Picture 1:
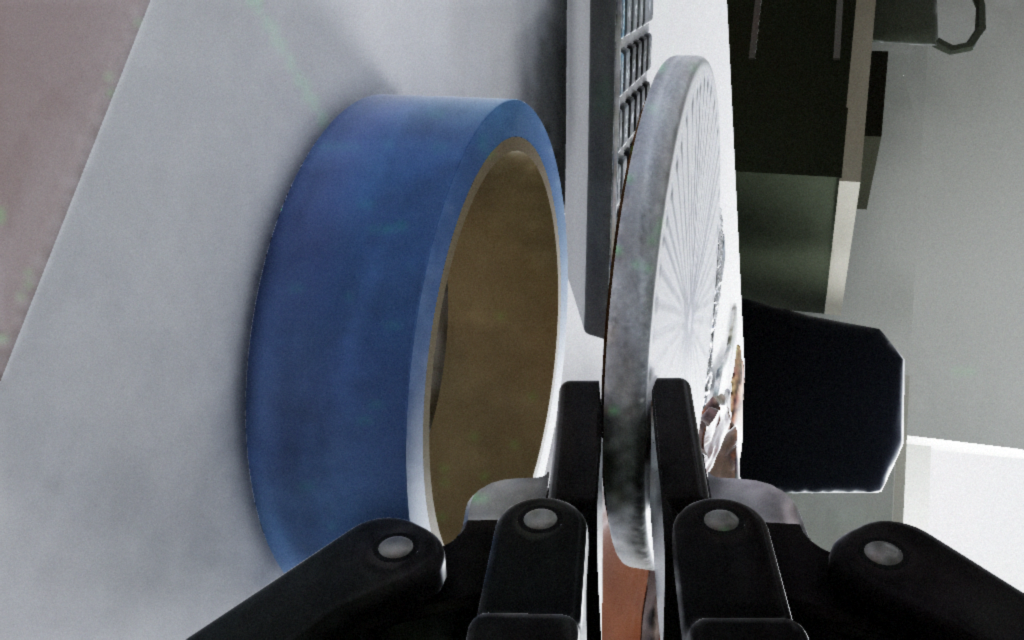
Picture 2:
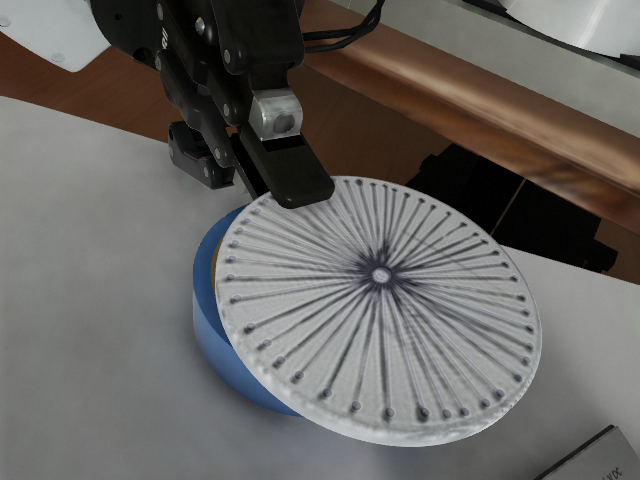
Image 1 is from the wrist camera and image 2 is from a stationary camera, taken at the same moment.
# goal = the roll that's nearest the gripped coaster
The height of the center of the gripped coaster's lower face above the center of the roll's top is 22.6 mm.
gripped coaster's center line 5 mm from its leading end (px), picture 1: [676, 314]
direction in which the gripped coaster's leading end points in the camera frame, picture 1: [-0.95, -0.09, 0.29]
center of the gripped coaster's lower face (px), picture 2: [376, 289]
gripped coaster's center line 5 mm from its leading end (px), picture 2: [380, 279]
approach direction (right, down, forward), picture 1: [-0.95, -0.10, 0.28]
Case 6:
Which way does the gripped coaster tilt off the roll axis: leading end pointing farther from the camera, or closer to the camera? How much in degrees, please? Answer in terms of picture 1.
0 degrees
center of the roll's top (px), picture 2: [318, 271]
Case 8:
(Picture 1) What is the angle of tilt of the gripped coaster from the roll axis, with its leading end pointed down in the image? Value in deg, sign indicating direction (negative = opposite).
0
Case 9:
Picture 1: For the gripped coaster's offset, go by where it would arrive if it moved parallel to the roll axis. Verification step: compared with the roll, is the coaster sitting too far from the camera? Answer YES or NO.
YES
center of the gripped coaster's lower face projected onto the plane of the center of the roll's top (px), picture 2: [359, 328]
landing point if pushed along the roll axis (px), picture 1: [547, 302]
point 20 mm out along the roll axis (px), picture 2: [328, 235]
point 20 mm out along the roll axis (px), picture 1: [610, 372]
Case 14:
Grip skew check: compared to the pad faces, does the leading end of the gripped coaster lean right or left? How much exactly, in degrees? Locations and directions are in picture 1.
left, 77 degrees
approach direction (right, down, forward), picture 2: [-0.18, 0.70, 0.69]
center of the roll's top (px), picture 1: [505, 360]
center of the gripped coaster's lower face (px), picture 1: [652, 312]
